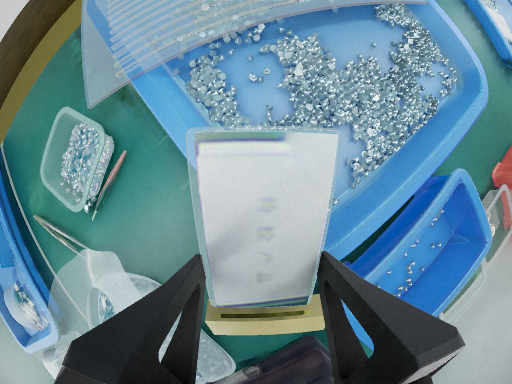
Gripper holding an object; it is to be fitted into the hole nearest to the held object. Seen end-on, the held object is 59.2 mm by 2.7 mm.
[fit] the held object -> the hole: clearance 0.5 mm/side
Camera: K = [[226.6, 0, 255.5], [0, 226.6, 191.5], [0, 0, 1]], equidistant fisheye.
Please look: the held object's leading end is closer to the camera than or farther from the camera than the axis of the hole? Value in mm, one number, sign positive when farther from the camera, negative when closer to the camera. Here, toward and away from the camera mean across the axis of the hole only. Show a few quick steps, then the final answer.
Leading end at (260, 306), hole at (262, 315)
Gap along the axis ≈ 28.6 mm
Pushed straight in, it lands at (263, 323)
Its miss has a component of 8.3 px closer to the camera
Scale that way ≈ 1.24 px/mm
Offset = 8.3 / 1.24 = 6.7 mm
Answer: -6.7
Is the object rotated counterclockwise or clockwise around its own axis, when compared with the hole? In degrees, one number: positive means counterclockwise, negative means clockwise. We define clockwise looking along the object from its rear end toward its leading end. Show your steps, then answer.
Across its leading end, its midline runs from (211, 305) to (308, 303)
Matched to the hole, that would run from (211, 304) to (308, 304)
So it's rolled about 1° counterclockwise
Answer: 1
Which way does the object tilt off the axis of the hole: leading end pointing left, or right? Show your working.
Leading end at (260, 306)
50 mm back along its center line: (262, 241)
If it were straight, that would be at (252, 254)
The difference has a component of 12.0 px right
At about 2.27 px/mm, that's 12.0 / 2.27 = 5.3 mm
Its rear end leans asin(5.3 / 50) = 6° that way, so its leading end points left
Answer: left
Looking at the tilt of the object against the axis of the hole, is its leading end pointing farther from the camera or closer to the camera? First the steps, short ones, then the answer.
If it were straight, the object would be seen about 27° from end-on
It's seen about 36° from end-on
Its rear end leans 36 - 27 = 9° farther from the camera, so its leading end points closer to the camera
Answer: closer
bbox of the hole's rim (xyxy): [220, 310, 304, 318]
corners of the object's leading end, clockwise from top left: (211, 303), (308, 302), (309, 305), (211, 307)
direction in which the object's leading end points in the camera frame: [-0.01, 0.90, 0.43]
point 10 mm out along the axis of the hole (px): (261, 309)
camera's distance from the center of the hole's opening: 16.9 cm
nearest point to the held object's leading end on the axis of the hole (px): (259, 297)
